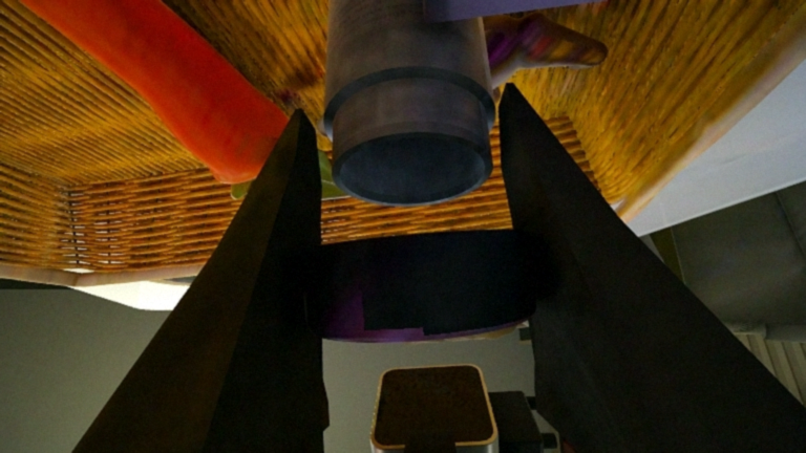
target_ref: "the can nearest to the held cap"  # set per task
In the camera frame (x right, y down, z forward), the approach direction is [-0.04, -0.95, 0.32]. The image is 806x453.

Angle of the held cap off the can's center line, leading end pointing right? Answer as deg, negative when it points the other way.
-2
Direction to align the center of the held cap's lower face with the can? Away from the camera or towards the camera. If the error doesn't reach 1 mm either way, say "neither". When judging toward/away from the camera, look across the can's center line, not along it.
away
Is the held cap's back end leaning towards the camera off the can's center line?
no
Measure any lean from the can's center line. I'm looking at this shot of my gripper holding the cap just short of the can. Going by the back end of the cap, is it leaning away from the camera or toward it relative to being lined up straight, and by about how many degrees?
Away from the camera, 13°
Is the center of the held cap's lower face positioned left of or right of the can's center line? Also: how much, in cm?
0.0 cm
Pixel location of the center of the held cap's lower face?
(414, 242)
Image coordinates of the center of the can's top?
(412, 176)
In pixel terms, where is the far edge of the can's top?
(413, 206)
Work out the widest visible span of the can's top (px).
163
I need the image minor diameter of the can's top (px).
74
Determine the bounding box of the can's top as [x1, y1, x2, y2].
[330, 131, 493, 206]
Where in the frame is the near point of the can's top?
(410, 131)
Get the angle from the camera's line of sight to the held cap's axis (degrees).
87
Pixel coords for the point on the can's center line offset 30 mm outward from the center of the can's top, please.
(418, 297)
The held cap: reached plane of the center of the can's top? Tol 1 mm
no
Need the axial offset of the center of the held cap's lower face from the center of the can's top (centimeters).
1.8
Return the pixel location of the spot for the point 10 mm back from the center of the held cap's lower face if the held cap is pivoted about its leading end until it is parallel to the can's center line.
(416, 286)
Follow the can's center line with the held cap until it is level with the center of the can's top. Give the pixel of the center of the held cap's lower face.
(410, 170)
